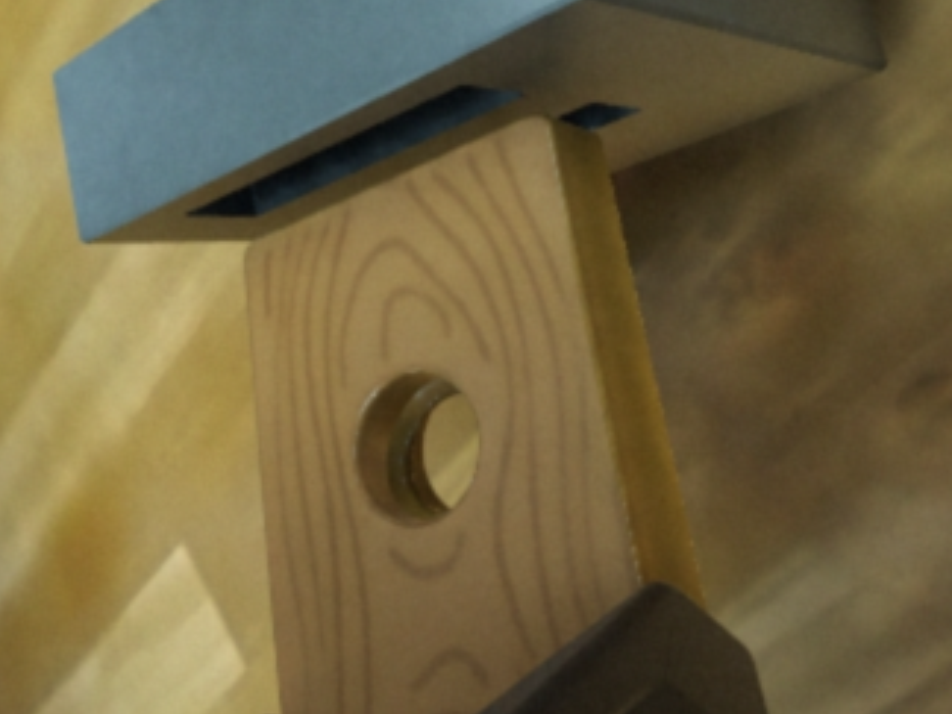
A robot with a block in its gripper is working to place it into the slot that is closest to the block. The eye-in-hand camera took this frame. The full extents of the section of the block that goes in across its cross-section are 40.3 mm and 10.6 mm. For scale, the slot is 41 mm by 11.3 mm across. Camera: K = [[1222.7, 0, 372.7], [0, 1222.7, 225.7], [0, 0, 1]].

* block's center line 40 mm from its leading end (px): (467, 585)
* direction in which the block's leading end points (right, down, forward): [-0.13, -0.92, 0.36]
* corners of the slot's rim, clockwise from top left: (181, 215), (457, 83), (531, 93), (257, 216)
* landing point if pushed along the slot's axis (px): (398, 146)
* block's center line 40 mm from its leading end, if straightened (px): (494, 580)
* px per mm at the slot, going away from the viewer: 2.4
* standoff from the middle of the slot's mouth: 4 mm
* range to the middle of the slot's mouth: 12.7 cm

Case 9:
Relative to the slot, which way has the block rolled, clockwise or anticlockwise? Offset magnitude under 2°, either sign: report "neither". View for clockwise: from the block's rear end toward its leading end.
clockwise

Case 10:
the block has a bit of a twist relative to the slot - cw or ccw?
cw
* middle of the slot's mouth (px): (343, 159)

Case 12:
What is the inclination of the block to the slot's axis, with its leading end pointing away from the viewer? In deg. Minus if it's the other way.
10.4
